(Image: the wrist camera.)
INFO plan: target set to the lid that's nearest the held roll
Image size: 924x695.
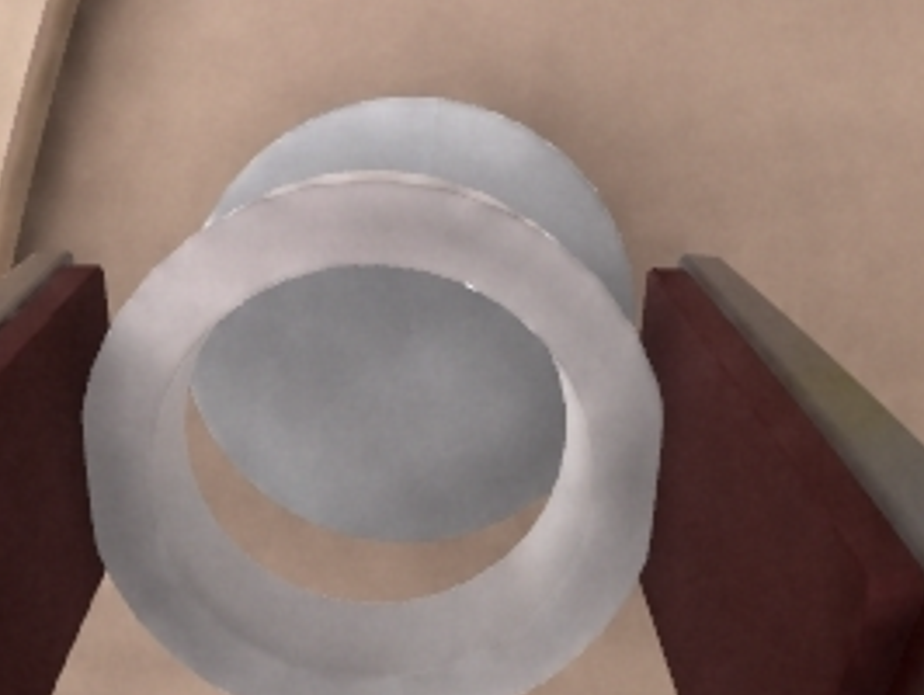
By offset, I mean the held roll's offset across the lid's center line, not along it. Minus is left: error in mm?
-6.0 mm
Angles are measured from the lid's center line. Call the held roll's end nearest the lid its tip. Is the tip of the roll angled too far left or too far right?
Too far right
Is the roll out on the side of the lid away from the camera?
Yes
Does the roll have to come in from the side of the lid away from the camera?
Yes
